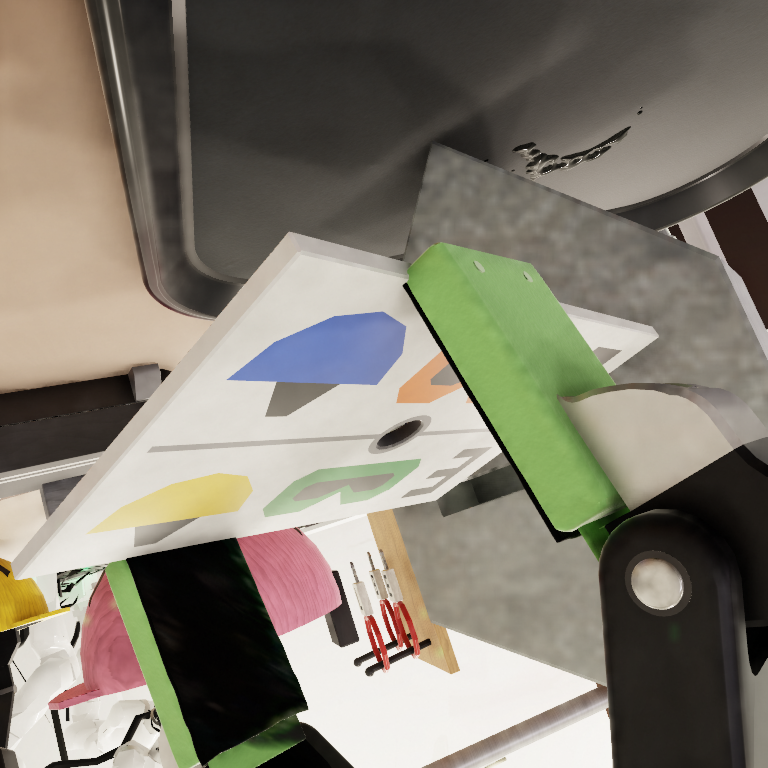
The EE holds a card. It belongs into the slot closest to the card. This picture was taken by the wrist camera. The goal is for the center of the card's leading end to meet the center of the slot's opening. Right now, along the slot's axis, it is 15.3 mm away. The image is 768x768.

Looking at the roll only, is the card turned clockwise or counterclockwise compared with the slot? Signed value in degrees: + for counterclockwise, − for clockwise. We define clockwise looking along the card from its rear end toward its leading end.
13
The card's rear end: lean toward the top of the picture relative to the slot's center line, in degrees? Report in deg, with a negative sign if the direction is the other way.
3
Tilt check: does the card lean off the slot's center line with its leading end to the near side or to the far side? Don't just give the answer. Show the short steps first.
Leading end at (533, 422)
50 mm back along its center line: (412, 427)
If it were straight, that would be at (434, 437)
The difference has a component of 19.5 px to the far side
At about 4.63 px/mm, that's 19.5 / 4.63 = 4.2 mm
Its rear end leans asin(4.2 / 50) = 5° that way, so its leading end points to the near side
Final answer: near side
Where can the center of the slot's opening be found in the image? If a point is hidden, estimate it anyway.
(557, 460)
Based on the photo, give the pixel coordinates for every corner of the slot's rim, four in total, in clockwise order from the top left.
(433, 490), (697, 391), (712, 424), (442, 517)
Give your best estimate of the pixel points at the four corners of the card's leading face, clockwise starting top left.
(431, 490), (650, 326), (658, 337), (436, 500)
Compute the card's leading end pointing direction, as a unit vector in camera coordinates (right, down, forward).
[0.62, 0.02, 0.78]
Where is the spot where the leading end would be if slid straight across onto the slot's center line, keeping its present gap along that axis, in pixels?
(536, 467)
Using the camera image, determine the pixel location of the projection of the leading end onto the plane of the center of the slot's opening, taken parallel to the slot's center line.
(554, 418)
